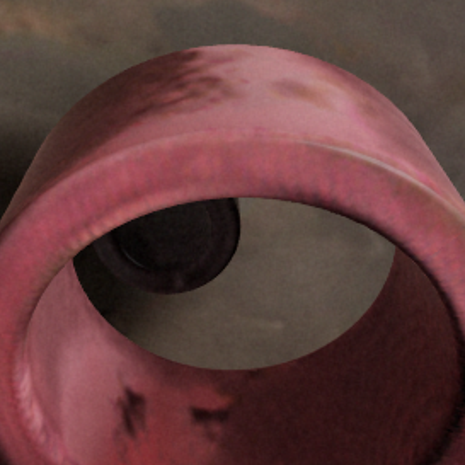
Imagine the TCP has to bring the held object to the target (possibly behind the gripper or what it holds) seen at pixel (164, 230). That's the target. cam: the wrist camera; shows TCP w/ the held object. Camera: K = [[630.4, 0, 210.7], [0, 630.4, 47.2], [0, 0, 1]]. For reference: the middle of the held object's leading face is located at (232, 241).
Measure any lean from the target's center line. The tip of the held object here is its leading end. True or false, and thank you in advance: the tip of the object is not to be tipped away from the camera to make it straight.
False
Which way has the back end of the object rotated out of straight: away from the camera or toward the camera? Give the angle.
Away from the camera, 5°
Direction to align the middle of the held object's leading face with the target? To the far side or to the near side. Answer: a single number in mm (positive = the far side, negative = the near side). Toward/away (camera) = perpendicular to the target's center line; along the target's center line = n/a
4.2
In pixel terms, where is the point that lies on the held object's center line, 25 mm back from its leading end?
(237, 363)
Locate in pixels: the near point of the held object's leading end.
(247, 42)
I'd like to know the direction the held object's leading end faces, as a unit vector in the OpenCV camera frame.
[0.00, -0.33, 0.94]
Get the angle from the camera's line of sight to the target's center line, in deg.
31°
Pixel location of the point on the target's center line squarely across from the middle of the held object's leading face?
(160, 260)
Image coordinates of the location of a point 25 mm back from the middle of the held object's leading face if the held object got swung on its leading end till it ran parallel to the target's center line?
(237, 350)
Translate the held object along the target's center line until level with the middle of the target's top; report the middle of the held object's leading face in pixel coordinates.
(231, 213)
